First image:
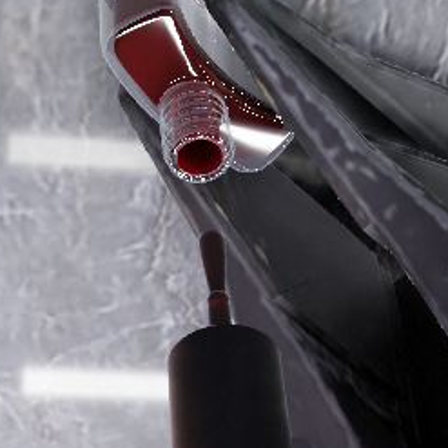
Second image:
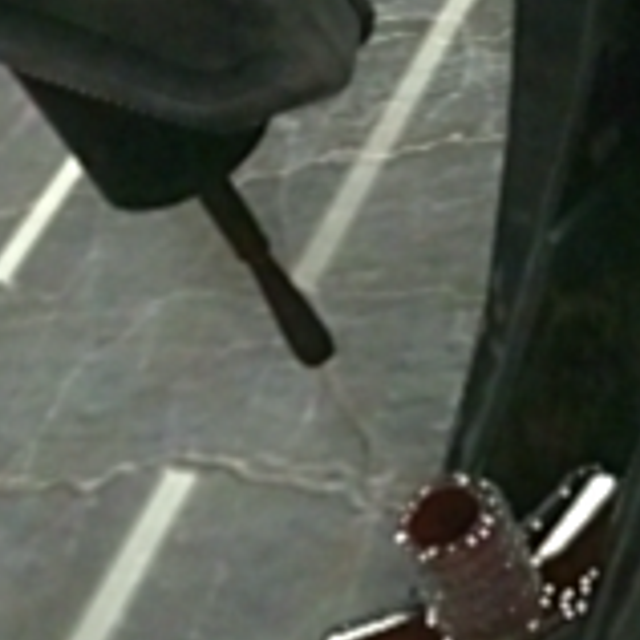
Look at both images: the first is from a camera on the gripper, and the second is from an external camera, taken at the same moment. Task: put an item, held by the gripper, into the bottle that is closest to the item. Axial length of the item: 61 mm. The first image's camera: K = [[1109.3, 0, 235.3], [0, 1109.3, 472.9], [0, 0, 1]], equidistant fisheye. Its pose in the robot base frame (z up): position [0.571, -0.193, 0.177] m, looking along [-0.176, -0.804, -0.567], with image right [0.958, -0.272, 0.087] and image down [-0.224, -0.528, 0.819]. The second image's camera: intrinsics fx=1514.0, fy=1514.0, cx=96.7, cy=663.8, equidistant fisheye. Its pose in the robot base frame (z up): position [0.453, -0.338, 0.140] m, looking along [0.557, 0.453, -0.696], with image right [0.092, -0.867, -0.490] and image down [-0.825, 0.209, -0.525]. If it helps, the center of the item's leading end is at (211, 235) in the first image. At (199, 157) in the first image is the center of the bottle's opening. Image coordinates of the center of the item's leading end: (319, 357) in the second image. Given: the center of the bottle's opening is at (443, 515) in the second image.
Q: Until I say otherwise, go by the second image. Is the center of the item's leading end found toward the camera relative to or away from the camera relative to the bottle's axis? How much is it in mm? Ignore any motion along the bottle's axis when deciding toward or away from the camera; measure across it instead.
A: away, 2.2 mm

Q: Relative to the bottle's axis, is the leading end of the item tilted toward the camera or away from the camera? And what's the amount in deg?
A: 0°
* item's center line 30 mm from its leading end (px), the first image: (225, 391)
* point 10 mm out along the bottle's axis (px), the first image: (203, 197)
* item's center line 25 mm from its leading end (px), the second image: (183, 145)
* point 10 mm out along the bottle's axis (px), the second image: (407, 449)
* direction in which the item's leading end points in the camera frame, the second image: [0.50, 0.51, 0.69]
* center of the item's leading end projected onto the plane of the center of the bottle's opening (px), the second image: (411, 514)
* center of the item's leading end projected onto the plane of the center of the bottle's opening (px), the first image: (201, 141)

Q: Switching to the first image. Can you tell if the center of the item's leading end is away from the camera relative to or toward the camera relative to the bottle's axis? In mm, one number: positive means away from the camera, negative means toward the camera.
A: -3.4

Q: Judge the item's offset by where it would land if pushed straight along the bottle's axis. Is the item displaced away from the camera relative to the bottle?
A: No
